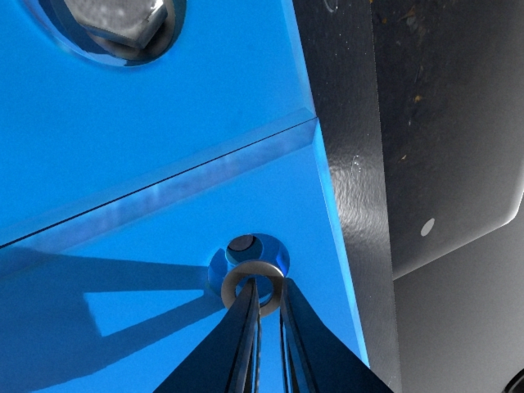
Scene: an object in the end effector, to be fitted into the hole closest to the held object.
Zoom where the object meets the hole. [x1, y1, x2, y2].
[180, 170, 340, 330]
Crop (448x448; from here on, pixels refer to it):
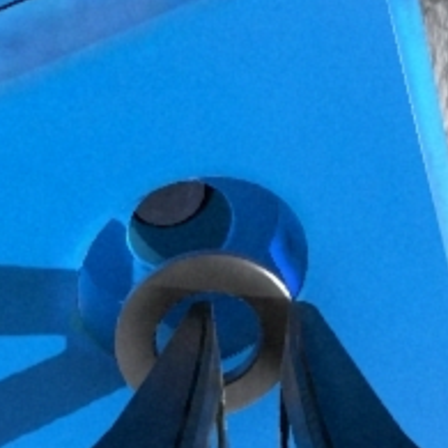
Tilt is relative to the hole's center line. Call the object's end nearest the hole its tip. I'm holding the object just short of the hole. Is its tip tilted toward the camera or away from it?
Away from the camera.
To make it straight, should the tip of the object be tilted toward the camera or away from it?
The tip should be tilted 10.4° toward the camera.
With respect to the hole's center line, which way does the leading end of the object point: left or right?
right
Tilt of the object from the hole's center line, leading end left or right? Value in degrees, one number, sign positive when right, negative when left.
6.3
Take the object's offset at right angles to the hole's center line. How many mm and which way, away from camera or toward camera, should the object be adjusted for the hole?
5.6 mm toward the camera.
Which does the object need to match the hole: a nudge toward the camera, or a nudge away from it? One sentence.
It needs a nudge toward the camera.
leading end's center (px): (207, 330)
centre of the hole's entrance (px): (198, 280)
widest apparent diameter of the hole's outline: 236 px
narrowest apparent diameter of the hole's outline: 181 px
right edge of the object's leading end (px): (293, 304)
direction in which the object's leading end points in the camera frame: [-0.11, -0.20, 0.97]
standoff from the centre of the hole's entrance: 5.6 mm
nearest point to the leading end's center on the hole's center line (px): (205, 303)
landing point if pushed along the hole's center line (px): (200, 306)
